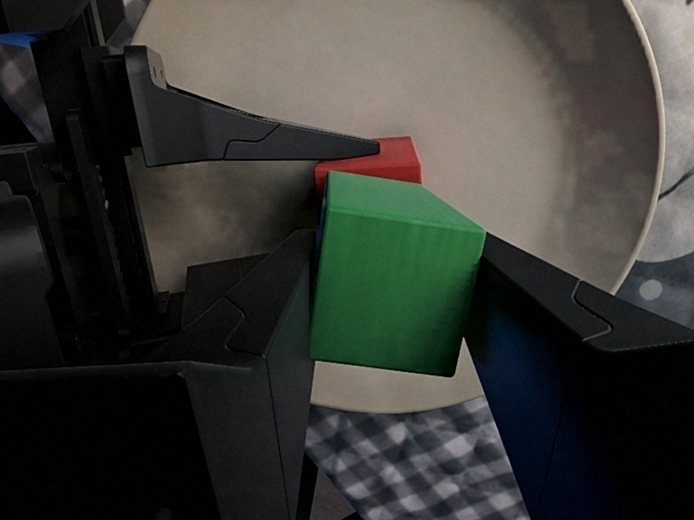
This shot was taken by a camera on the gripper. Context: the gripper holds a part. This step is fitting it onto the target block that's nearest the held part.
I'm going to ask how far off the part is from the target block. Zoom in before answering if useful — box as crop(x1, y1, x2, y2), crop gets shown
crop(160, 100, 490, 430)
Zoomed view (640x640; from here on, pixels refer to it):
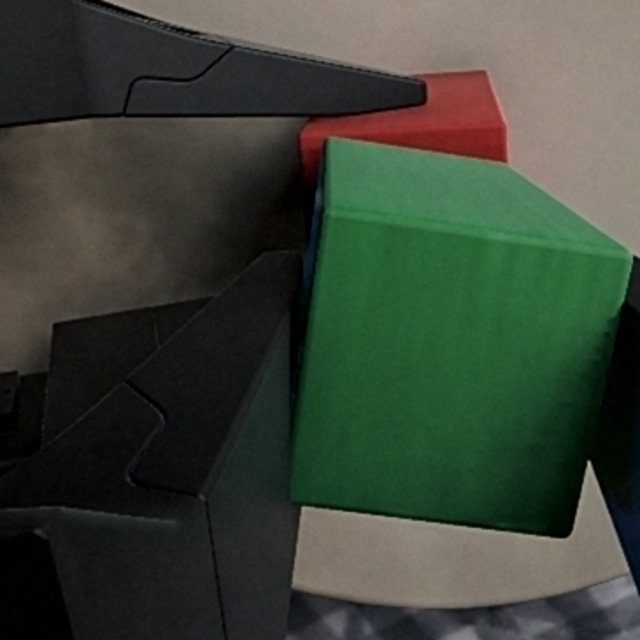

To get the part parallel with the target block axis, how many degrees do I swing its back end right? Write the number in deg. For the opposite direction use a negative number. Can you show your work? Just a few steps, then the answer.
Leading end at (401,240)
50 mm back along its center line: (433,328)
If it were straight, that would be at (381,376)
The difference has a component of 44.2 px right
At about 9.37 px/mm, that's 44.2 / 9.37 = 4.7 mm
Its back end leans asin(4.7 / 50) = 5° that way, so its leading end points left
=> -5

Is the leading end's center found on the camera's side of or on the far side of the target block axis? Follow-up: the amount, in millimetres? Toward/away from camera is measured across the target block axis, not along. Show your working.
Leading end at (401,240), target block at (406,230)
Gap along the axis ≈ 3.8 mm
Pushed straight on, it lands at (402,233)
Its miss has a component of 4.0 px away from the camera
Scale that way ≈ 6.16 px/mm
Offset = 4.0 / 6.16 = 0.6 mm
=> 0.6 mm to the far side

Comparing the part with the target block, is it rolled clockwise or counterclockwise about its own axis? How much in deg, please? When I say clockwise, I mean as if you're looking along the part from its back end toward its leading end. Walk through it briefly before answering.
Across its leading end, its midline runs from (311,227) to (490,253)
Matched to the target block, that would run from (310,247) to (491,233)
So it's rolled about 13° clockwise
=> 13° clockwise

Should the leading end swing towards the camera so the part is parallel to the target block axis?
yes

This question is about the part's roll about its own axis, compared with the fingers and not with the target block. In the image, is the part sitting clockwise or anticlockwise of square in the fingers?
clockwise

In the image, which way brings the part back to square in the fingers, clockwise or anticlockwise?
anticlockwise

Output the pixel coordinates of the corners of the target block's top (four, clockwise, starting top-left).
(294,133), (507,120), (512,322), (313,330)

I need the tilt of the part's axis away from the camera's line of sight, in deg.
11

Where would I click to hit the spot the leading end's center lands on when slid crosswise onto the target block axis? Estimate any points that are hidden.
(405,237)

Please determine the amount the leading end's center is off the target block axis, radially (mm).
0.8
